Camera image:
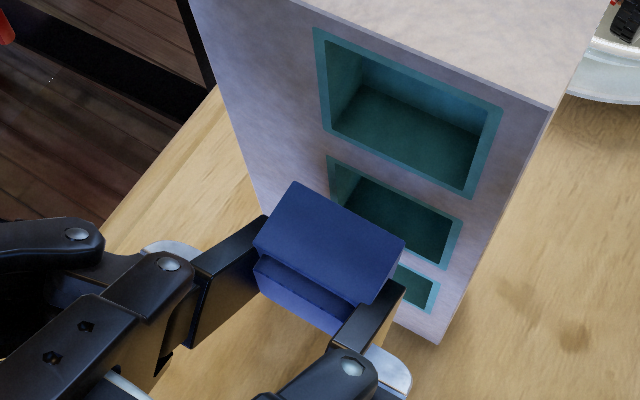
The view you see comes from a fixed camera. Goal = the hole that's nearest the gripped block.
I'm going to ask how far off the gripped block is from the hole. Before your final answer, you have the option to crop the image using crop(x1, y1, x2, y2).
crop(240, 80, 520, 360)
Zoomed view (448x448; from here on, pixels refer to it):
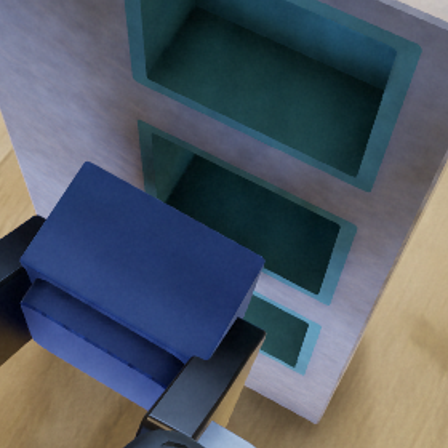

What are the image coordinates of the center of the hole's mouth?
(239, 218)

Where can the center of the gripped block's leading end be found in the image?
(171, 241)

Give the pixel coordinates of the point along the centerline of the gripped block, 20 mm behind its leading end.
(107, 343)

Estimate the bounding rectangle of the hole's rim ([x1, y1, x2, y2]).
[151, 132, 341, 295]

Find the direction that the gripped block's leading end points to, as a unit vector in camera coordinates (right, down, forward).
[0.51, -0.80, 0.31]

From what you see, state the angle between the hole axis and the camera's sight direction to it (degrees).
69.0 degrees

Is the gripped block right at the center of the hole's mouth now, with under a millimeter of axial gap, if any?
No

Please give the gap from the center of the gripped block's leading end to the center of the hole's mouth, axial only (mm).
10.2 mm

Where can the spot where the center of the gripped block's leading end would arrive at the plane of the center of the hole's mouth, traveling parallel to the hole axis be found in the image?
(200, 191)

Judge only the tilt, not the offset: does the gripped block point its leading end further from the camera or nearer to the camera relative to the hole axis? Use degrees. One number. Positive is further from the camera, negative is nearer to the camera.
-0.8

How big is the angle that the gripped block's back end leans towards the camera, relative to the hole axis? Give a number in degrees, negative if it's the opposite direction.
-0.8

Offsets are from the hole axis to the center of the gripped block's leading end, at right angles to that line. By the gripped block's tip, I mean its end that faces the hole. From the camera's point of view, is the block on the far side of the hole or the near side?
The near side

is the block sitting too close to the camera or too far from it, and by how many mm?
too close to the camera, 1.7 mm

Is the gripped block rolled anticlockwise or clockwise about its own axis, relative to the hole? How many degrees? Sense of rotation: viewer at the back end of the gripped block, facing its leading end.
Clockwise, 4.2 degrees

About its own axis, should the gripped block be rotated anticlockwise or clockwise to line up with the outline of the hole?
Anticlockwise

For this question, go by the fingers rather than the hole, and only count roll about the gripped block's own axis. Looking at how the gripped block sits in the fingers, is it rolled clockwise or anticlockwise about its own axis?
Clockwise

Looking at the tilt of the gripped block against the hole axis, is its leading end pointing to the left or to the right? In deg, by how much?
Right, 0.4 degrees

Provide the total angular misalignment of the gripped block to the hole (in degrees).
0.9 degrees
